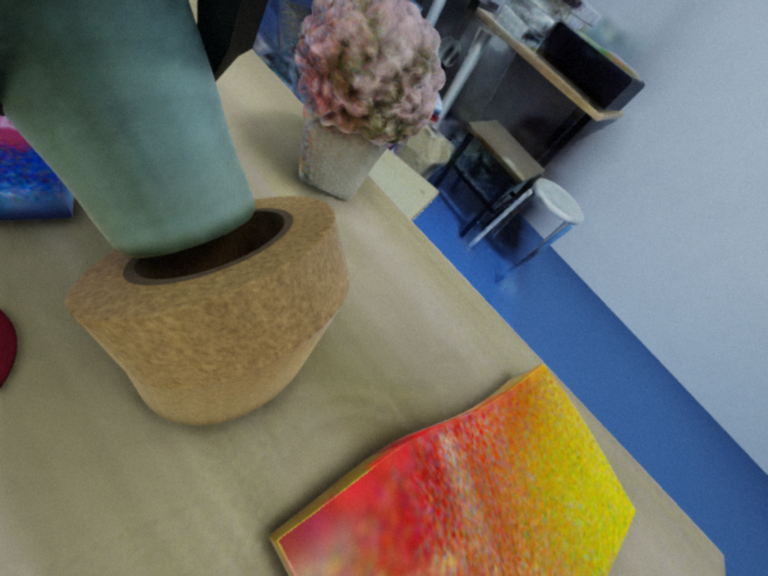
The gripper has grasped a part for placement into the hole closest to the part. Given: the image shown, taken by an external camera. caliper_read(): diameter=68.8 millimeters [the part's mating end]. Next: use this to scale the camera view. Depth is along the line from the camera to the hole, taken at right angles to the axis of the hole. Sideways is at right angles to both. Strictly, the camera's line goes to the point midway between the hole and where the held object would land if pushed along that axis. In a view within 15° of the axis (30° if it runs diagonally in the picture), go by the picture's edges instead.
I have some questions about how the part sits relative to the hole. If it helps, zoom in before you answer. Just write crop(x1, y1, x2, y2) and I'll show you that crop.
crop(0, 0, 420, 420)
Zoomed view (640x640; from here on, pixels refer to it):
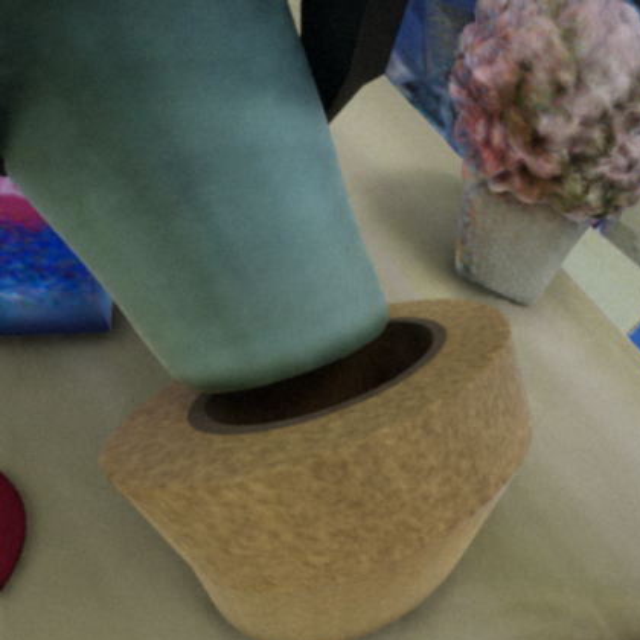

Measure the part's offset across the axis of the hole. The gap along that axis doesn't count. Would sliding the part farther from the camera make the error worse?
Yes

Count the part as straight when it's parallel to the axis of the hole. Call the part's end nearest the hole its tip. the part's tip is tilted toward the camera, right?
yes
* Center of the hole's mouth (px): x=326, y=364
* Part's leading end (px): x=297, y=351
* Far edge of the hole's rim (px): x=311, y=338
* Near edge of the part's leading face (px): x=307, y=374
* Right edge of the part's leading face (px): x=387, y=320
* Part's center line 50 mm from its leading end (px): x=209, y=188
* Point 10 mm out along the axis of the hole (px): x=312, y=335
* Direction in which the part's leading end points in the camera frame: [0.18, 0.83, 0.52]
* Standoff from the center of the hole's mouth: 0.0027 m
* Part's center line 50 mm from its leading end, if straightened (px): x=208, y=188
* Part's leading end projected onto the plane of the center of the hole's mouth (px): x=301, y=358
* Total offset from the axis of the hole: 0.0168 m
